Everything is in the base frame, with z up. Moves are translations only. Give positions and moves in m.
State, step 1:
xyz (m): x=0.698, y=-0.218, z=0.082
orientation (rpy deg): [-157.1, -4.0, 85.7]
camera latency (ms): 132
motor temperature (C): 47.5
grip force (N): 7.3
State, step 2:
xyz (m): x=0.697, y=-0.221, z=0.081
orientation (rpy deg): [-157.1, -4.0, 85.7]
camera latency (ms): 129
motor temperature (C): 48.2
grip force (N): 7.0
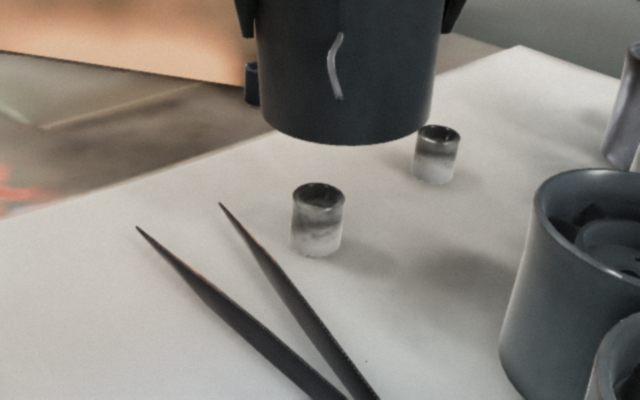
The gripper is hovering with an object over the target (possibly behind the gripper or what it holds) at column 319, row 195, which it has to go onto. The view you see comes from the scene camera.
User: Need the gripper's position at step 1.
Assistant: x=0.698, y=-0.218, z=0.082

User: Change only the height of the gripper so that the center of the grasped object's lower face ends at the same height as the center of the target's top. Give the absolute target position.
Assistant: x=0.697, y=-0.221, z=0.049

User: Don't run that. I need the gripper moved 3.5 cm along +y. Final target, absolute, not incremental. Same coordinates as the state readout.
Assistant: x=0.697, y=-0.186, z=0.081
